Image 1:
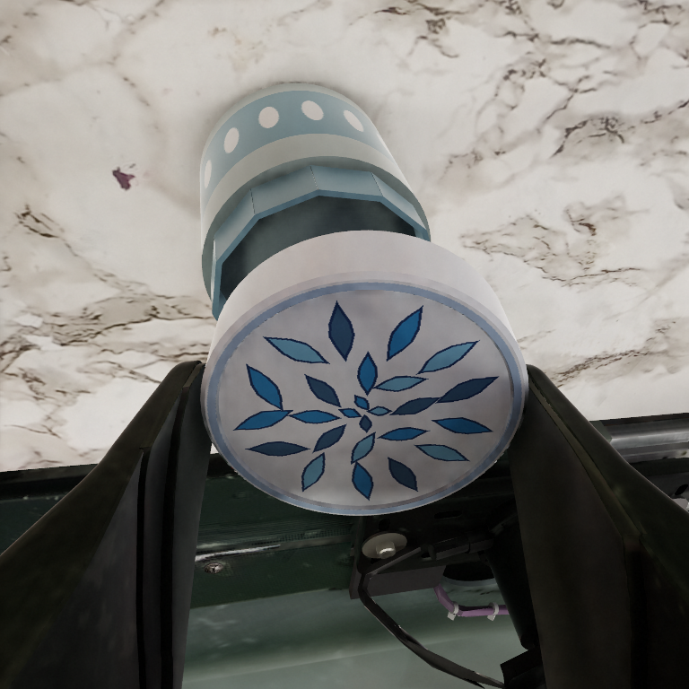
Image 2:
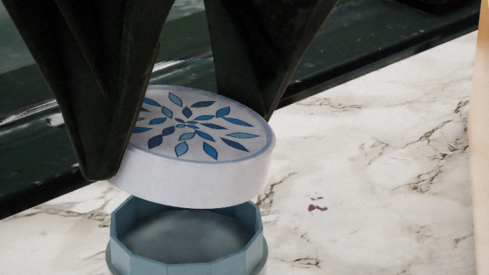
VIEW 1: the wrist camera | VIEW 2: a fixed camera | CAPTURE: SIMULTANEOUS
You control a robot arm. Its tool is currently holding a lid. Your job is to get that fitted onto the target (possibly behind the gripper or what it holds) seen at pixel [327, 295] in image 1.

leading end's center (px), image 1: (361, 364)
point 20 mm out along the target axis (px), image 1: (342, 348)
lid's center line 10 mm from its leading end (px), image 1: (363, 395)
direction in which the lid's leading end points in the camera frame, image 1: [-0.02, -0.60, 0.80]
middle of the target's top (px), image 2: (186, 220)
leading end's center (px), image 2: (179, 162)
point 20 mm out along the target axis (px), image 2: (185, 174)
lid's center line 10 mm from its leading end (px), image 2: (183, 137)
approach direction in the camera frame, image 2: [-0.01, 0.88, 0.48]
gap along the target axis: 26 mm
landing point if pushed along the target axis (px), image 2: (180, 224)
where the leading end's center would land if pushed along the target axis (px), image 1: (339, 292)
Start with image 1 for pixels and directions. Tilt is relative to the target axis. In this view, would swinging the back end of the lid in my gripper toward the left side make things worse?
Yes
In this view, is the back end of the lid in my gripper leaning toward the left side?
Yes
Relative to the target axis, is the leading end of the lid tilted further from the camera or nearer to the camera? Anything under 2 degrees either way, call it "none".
further
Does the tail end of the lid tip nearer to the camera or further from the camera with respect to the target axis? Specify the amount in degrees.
nearer, 7 degrees
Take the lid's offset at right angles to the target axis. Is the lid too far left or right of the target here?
right
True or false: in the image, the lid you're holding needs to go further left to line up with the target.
True
